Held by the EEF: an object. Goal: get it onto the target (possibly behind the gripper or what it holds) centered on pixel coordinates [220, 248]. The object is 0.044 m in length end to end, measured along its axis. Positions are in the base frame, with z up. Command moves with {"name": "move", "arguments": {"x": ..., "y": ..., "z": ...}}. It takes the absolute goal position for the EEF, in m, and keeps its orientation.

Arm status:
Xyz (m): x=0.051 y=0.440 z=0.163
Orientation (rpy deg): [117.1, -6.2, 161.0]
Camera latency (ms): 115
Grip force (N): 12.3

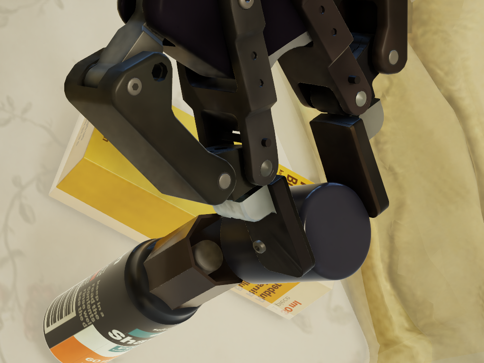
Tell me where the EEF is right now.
x=0.051 y=0.440 z=0.163
